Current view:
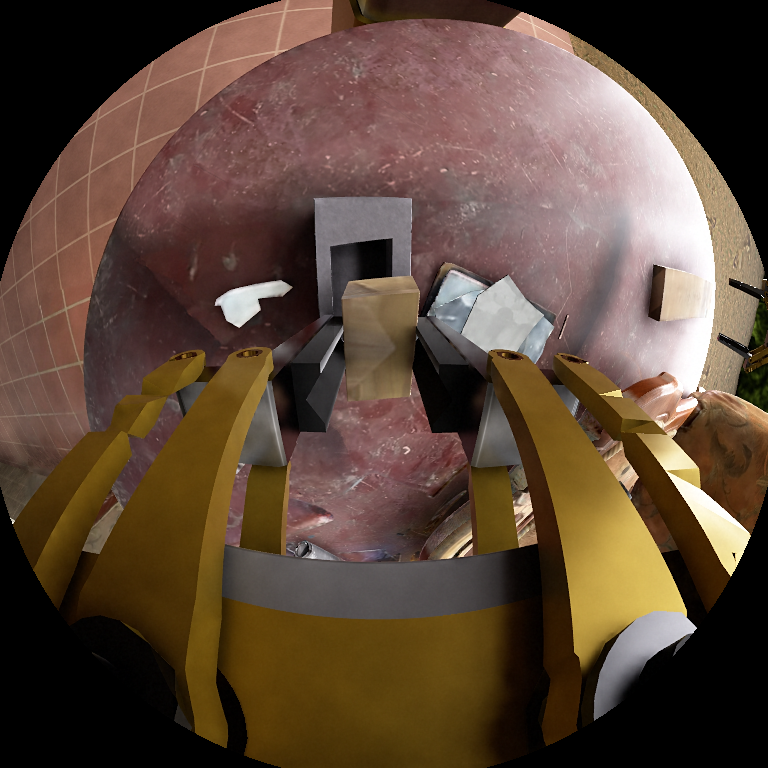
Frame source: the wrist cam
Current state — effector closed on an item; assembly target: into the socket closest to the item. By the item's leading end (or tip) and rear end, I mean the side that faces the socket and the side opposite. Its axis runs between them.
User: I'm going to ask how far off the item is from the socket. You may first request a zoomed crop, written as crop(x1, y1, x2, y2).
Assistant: crop(250, 150, 500, 400)
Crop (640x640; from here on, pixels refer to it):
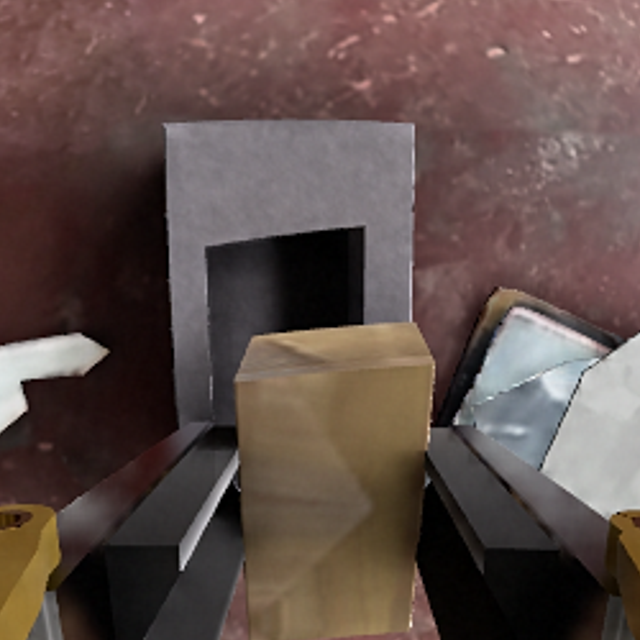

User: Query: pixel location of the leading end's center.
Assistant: (331, 449)

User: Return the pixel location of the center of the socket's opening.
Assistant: (287, 360)

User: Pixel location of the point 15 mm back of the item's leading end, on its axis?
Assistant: (331, 482)

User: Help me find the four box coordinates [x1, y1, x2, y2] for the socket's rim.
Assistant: [205, 225, 364, 492]

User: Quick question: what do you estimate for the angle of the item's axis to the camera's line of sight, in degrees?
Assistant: 23

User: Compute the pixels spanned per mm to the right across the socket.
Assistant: 4.9

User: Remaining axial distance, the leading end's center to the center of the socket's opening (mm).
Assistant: Can't tell exactly when looking along the axis: about 3 to 18 mm. A look from the side would settle it.

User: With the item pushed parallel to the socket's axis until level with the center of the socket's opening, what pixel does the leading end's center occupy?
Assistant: (324, 438)

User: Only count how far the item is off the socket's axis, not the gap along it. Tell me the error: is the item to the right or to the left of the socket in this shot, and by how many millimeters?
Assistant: To the right, 7.4 millimeters

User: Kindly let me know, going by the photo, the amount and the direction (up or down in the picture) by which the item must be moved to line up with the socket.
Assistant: Up, 17.0 mm

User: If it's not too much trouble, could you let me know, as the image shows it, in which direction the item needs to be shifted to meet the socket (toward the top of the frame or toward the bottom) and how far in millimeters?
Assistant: Toward the top of the frame, 17.0 mm

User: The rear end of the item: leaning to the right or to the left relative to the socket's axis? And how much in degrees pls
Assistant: 9° left

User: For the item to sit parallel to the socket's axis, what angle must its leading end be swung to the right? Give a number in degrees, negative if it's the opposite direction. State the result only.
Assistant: -9

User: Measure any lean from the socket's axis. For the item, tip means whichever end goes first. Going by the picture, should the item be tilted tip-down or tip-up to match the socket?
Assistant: tip-down

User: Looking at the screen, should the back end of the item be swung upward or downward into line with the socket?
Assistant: upward
